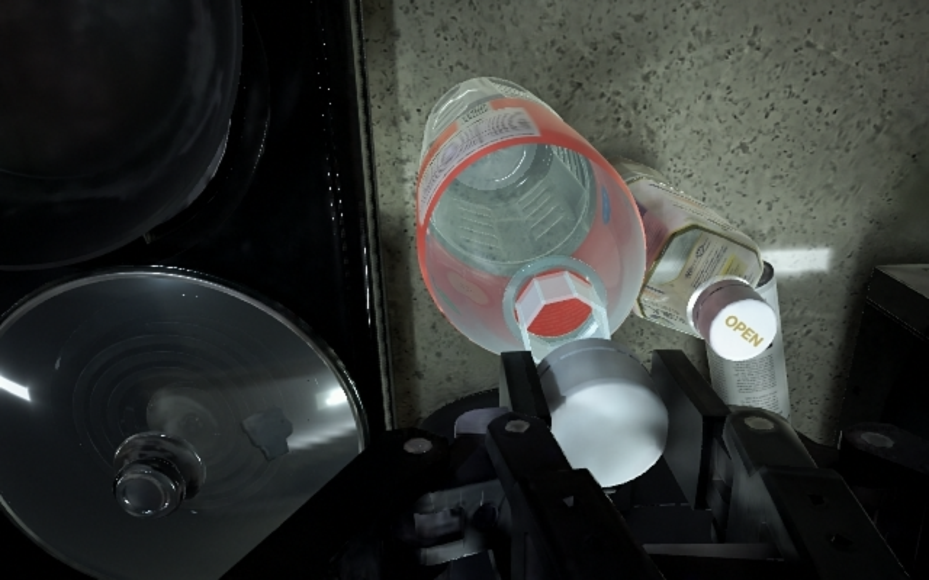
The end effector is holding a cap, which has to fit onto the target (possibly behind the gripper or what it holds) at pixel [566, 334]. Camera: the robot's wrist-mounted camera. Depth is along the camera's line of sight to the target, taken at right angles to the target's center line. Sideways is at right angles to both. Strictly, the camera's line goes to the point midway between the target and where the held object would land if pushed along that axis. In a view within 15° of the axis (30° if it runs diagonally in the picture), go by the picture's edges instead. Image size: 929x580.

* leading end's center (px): (588, 390)
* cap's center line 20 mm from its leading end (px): (606, 437)
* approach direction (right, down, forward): [-0.04, -0.38, 0.92]
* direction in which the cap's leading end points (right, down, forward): [-0.04, -0.40, 0.92]
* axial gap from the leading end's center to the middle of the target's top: 21.4 mm
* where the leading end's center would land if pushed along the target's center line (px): (572, 351)

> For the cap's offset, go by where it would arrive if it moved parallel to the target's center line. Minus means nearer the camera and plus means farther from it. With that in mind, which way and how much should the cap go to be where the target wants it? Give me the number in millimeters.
-5.8 mm

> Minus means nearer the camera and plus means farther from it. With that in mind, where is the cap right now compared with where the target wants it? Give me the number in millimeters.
+5.8 mm
